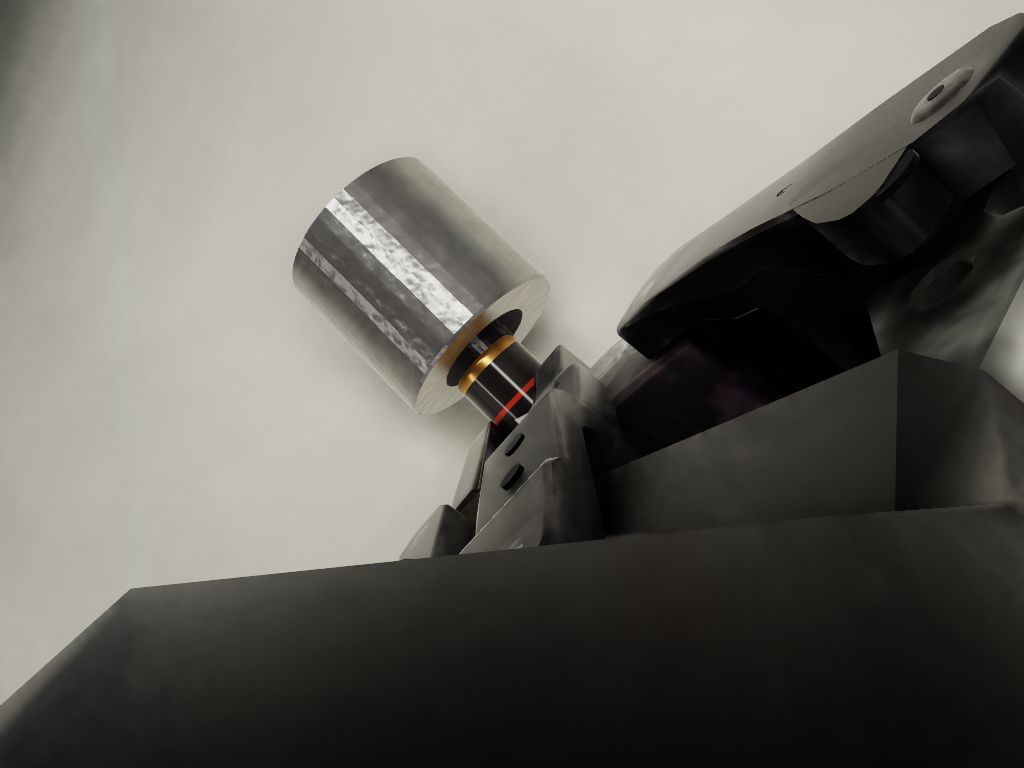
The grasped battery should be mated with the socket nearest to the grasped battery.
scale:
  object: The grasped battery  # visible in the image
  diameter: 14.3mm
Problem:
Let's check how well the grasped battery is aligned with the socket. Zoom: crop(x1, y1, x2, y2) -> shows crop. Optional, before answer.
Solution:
crop(400, 280, 550, 430)
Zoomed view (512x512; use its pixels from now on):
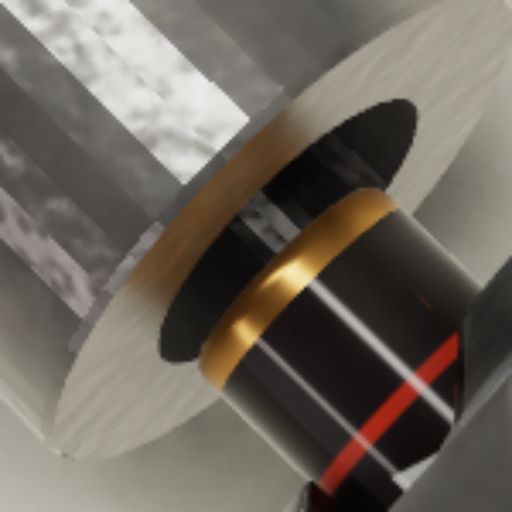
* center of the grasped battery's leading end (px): x=281, y=272
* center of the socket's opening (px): x=289, y=233
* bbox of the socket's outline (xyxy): [158, 99, 417, 363]
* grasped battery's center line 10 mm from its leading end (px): x=414, y=401
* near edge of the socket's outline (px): x=253, y=196
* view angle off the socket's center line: 74°
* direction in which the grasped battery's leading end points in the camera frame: [-0.71, -0.69, 0.10]
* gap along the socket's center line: 1.7 mm
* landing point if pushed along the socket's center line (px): x=259, y=250
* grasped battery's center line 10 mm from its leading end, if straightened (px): x=410, y=400
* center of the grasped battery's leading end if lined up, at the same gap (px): x=311, y=255
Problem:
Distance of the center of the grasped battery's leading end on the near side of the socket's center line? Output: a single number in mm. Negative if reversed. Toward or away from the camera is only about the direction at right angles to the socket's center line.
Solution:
2.0
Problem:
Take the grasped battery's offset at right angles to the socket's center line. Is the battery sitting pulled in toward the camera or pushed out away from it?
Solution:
Pulled in toward the camera, 2.0 mm.
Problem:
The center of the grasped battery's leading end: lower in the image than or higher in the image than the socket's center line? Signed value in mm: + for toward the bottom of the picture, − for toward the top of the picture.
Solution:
1.8
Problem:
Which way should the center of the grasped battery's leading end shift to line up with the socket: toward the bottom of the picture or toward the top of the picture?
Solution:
up
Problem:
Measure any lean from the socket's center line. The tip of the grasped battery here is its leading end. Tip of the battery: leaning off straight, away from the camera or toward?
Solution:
Toward
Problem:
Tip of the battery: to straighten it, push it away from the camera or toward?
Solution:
Away
